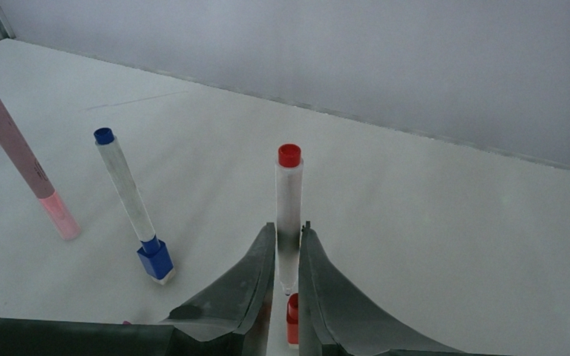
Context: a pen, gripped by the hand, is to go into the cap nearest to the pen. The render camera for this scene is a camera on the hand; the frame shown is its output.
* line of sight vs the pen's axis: 31°
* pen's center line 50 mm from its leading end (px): (288, 225)
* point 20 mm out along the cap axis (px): (298, 277)
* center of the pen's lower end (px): (287, 294)
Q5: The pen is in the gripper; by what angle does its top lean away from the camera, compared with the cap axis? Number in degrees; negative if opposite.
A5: 0
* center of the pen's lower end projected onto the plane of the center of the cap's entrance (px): (287, 296)
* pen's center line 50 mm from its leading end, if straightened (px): (286, 226)
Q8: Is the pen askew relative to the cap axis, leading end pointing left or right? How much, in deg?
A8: left, 1°
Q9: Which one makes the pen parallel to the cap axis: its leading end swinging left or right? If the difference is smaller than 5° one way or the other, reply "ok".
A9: ok
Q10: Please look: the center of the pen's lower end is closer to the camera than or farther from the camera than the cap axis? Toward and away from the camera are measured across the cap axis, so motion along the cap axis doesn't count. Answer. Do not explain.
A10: farther
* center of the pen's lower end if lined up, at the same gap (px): (297, 298)
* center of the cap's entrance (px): (297, 300)
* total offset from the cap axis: 0.53 cm
